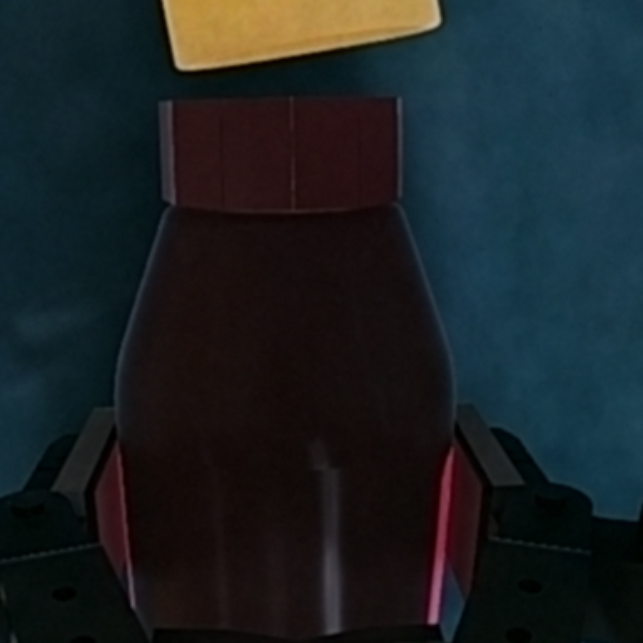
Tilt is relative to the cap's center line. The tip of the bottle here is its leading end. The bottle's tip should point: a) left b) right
a
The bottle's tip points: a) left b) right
b
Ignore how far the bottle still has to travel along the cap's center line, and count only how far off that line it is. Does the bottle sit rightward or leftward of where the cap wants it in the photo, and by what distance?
Leftward, 6 mm
